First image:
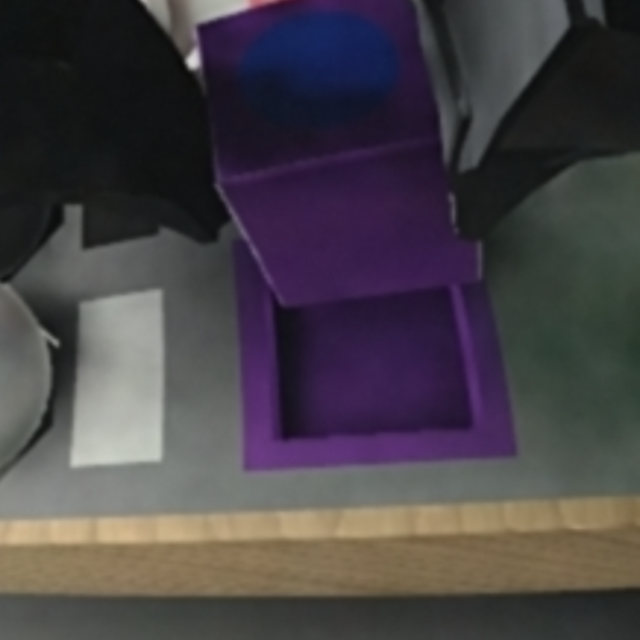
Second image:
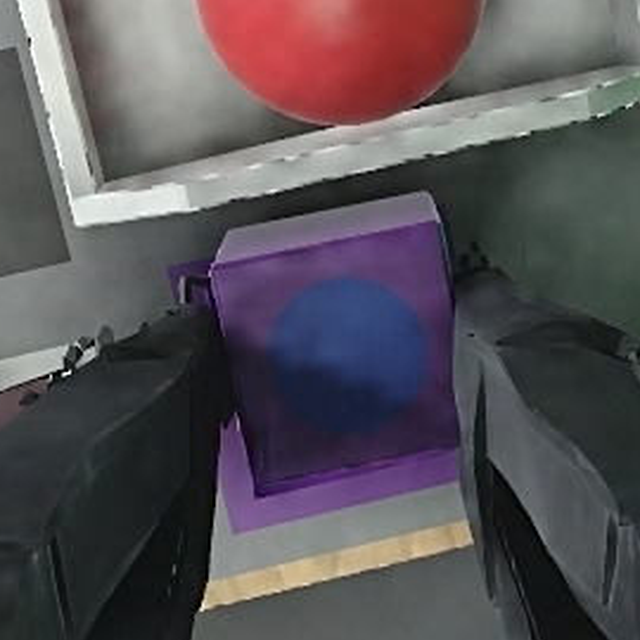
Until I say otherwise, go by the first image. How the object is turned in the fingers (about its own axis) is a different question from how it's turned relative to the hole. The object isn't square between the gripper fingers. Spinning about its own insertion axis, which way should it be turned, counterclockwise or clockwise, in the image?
clockwise
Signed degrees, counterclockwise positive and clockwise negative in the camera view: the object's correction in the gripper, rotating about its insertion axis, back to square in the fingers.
-10°
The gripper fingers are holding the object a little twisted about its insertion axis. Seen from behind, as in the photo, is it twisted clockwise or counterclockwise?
Counterclockwise
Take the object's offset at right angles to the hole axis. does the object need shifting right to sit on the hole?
no
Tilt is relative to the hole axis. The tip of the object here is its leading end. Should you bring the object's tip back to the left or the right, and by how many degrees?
The left, 5°
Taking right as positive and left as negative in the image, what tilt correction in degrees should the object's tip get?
-5°
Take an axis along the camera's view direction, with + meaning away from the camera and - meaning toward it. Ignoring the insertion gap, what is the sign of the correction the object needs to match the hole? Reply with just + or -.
-
